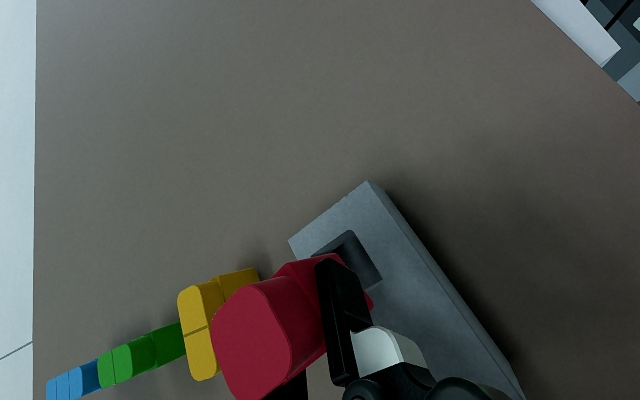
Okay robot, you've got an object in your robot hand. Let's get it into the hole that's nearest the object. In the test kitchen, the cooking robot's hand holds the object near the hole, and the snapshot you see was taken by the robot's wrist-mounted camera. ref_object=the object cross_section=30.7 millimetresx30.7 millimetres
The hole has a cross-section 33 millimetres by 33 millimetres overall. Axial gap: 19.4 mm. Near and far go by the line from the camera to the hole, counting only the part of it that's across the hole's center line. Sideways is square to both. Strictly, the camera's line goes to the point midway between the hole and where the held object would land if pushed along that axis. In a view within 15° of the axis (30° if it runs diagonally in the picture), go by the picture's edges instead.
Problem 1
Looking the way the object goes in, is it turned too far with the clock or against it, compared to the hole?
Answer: Against it
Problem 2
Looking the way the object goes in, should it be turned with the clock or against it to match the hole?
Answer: With it
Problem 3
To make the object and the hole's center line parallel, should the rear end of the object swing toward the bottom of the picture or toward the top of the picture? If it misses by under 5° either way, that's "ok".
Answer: ok
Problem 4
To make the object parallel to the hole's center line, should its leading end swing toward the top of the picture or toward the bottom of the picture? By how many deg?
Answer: Up, 1°
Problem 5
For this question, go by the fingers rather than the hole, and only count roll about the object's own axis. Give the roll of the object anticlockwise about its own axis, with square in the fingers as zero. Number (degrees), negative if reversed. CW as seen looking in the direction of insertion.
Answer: 9
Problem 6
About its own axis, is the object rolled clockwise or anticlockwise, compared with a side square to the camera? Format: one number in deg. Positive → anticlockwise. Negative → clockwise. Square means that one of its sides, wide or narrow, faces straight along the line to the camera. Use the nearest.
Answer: 10
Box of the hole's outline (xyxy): [308, 227, 385, 309]
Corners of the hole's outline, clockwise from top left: (308, 257), (351, 227), (385, 281), (335, 309)
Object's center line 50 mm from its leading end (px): (259, 336)
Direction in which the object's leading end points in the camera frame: [0.47, 0.12, 0.87]
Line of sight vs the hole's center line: 24°
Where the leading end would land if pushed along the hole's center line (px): (346, 287)
